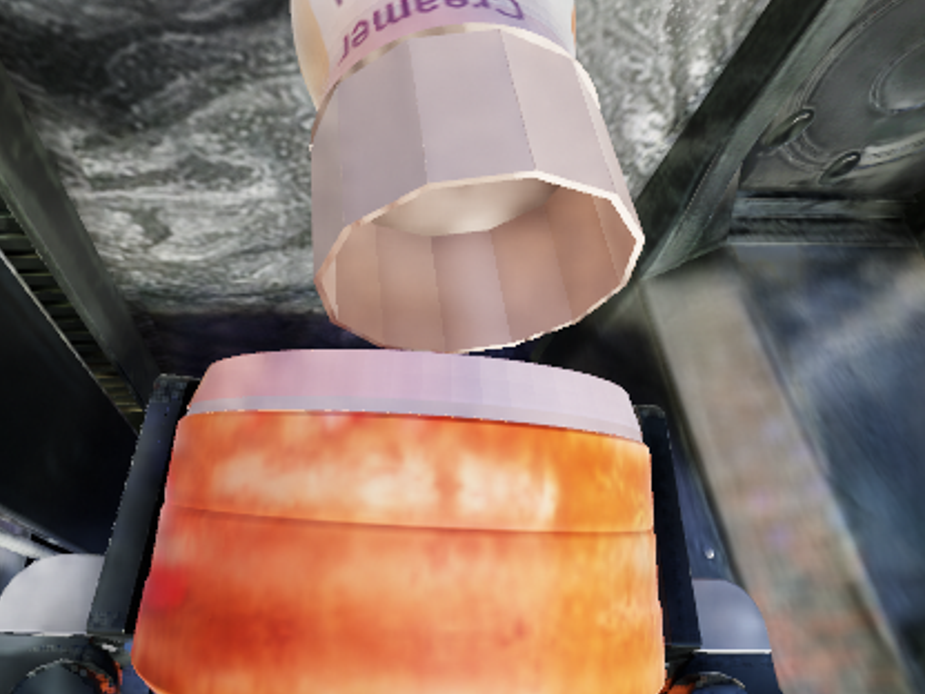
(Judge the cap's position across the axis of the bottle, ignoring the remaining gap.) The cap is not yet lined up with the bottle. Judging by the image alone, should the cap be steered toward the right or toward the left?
Toward the right

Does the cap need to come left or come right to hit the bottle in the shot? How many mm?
Right, 13.6 mm

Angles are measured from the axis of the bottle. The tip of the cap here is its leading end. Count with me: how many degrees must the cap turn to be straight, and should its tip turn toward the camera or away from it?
13 degrees, away from the camera.

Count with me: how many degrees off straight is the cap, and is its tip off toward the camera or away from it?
13 degrees, toward the camera.

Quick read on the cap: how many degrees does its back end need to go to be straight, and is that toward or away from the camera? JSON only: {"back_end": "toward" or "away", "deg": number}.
{"back_end": "toward", "deg": 13}

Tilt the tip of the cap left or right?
Left

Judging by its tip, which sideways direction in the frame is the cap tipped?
Right

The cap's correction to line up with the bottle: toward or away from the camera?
Away

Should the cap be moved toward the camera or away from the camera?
away from the camera

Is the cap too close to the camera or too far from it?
Too close
